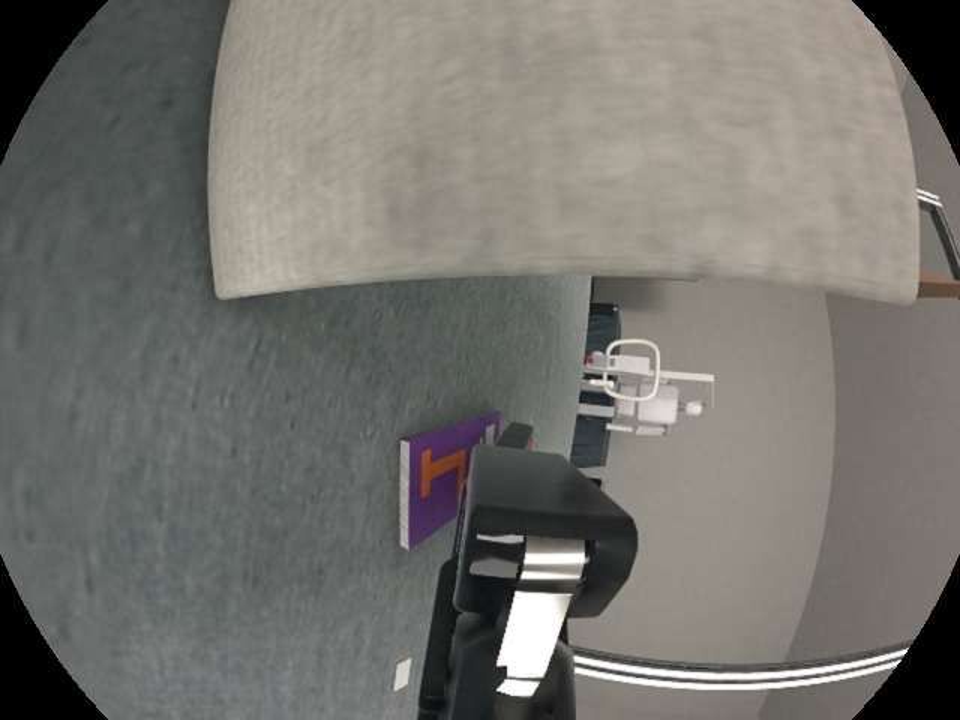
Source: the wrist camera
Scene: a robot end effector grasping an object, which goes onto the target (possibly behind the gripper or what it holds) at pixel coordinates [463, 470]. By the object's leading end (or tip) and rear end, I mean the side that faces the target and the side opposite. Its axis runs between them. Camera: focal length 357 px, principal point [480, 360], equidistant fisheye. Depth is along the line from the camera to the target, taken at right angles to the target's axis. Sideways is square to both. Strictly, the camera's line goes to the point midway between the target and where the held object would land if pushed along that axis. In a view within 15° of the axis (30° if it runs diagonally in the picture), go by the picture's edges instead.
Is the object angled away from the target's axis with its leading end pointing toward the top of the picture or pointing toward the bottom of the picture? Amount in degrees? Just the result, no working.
1 deg up

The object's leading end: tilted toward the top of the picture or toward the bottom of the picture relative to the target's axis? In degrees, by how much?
1 deg up

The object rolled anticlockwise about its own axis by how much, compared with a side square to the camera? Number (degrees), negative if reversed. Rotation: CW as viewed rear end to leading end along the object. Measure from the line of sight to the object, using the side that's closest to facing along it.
27

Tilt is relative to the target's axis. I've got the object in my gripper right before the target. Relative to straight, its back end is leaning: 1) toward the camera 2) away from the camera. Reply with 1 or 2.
2

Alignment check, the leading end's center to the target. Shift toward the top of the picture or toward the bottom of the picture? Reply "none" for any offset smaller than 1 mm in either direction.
Up

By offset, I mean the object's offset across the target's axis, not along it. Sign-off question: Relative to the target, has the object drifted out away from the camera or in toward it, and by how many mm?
In toward the camera, 6 mm

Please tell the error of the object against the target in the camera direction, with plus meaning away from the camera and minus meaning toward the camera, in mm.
-6 mm
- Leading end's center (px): [483, 489]
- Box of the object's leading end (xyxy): [445, 422, 509, 581]
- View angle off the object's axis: 81 deg
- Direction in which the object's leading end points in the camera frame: [-0.95, -0.18, 0.24]
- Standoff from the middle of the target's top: 19 mm
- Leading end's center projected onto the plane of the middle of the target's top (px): [455, 482]
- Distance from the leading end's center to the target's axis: 10 mm
